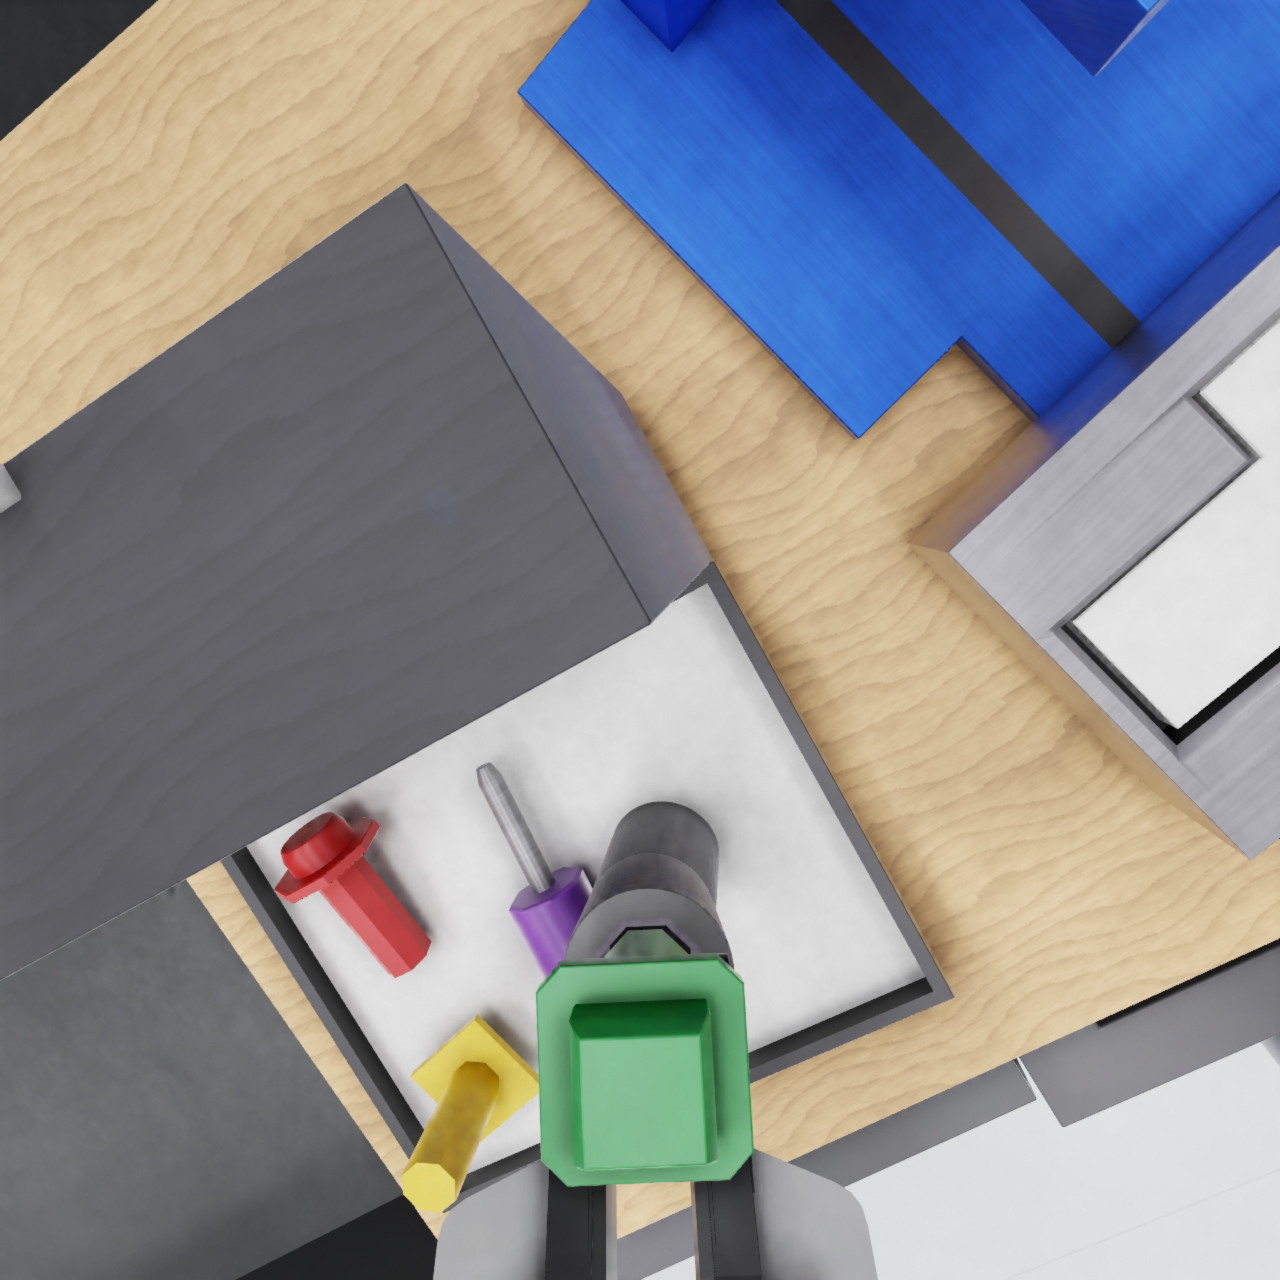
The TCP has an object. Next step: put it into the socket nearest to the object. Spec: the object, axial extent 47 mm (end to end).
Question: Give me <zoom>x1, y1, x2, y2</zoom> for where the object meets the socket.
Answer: <zoom>540, 810, 840, 1110</zoom>
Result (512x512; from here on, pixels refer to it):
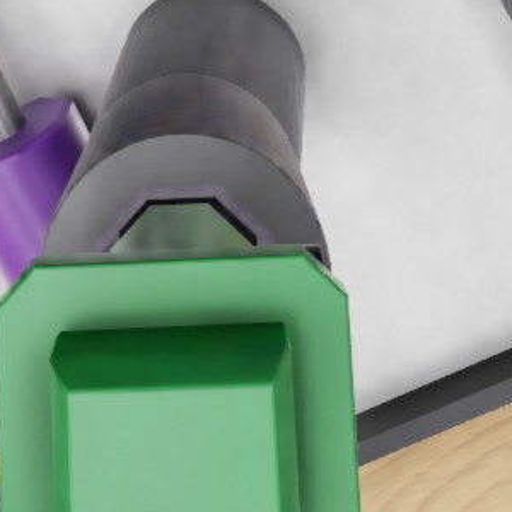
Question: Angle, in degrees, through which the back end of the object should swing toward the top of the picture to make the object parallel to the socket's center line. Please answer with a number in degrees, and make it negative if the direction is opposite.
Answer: 1
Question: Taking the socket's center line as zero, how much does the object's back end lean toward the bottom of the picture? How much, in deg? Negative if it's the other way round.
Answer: 1
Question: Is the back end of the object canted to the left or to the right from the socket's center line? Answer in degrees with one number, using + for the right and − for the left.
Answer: 0
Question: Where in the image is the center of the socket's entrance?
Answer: (184, 283)
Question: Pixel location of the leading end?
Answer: (182, 276)
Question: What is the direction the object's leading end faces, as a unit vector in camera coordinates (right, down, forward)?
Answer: [0.02, 0.11, 0.99]
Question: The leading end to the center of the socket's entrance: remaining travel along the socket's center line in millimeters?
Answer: Hard to tell from nearly end-on: probably 1 to 17 mm. A side view would settle it.
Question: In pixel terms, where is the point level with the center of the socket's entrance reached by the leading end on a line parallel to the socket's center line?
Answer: (183, 249)
